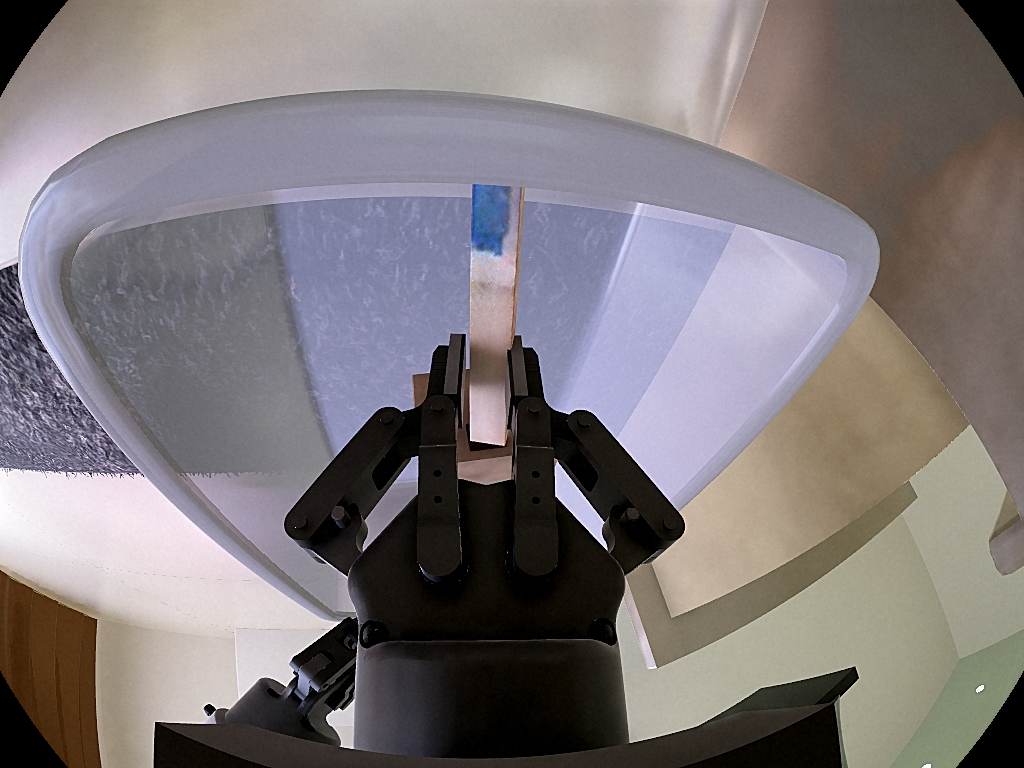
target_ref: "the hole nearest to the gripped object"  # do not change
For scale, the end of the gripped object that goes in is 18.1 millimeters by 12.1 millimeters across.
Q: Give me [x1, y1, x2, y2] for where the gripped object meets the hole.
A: [380, 280, 580, 480]
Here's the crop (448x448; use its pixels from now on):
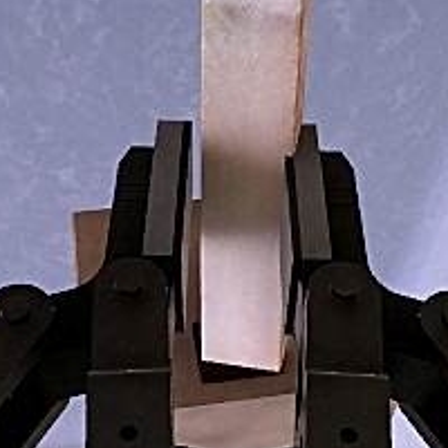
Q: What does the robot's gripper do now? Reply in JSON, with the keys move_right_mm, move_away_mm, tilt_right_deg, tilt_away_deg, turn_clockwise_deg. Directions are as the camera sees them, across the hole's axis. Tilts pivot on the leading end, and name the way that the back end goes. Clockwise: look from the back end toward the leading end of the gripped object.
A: {"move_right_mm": 0.1, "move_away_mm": 2.9, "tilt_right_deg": 1, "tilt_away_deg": -15, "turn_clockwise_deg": -21}
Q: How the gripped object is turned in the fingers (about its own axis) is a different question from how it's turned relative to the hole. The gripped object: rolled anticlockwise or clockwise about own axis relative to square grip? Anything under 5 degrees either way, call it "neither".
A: clockwise
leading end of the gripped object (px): x=245, y=349
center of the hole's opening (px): x=245, y=346
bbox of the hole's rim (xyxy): [190, 310, 302, 384]
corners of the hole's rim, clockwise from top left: x=190, y=322, x=287, y=310, x=302, y=371, x=201, y=384
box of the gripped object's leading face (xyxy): [200, 327, 287, 373]
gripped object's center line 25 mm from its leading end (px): x=248, y=261
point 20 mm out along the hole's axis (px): x=249, y=294
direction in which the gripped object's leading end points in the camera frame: [-0.06, 0.83, 0.56]
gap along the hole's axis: 2.9 mm
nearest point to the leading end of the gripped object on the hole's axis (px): x=246, y=339
